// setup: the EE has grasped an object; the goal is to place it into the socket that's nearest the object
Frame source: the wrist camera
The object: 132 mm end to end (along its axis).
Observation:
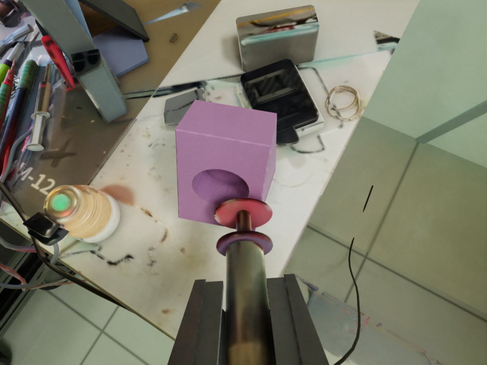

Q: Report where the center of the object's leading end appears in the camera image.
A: [243, 211]
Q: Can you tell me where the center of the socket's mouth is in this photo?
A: [220, 188]
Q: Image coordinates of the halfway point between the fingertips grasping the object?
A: [246, 302]
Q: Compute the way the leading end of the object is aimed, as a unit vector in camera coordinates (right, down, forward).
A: [-0.03, -0.67, 0.74]
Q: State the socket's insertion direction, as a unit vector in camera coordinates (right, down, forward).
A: [0.16, -0.61, 0.78]
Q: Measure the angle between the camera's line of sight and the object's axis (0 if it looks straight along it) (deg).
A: 47.5°
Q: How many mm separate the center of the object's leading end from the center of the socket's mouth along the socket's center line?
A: 9 mm
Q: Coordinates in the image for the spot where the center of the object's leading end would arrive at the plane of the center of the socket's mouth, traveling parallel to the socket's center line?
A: [245, 201]
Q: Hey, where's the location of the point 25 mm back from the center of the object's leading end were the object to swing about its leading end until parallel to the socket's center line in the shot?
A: [235, 244]
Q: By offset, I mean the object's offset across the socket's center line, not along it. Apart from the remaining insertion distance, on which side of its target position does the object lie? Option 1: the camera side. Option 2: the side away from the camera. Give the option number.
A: 2
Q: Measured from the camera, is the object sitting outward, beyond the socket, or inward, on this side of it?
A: Outward
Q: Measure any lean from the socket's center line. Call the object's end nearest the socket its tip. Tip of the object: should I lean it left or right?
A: Right.
